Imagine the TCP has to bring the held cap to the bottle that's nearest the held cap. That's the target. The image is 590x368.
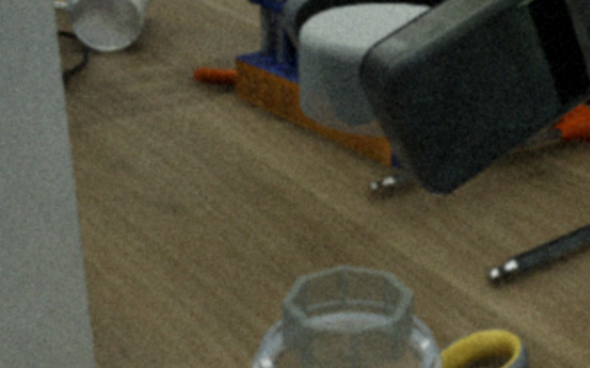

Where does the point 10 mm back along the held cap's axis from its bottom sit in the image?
(391, 34)

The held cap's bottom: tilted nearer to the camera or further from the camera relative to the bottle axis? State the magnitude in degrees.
1 deg further

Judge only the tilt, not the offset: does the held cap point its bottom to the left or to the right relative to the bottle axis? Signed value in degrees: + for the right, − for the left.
0

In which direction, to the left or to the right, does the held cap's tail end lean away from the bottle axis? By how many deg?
0 deg

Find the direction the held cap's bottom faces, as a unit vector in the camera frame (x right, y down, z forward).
[-0.06, 0.92, 0.40]

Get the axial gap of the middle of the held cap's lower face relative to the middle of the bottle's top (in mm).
32.6

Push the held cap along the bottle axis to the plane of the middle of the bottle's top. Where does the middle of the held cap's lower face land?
(386, 300)

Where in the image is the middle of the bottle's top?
(348, 297)

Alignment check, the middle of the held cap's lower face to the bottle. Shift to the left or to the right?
Left

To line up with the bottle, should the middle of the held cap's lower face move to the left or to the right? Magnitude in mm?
5.8 mm left

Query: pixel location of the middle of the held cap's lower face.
(390, 102)

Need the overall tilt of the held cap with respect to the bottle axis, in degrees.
1
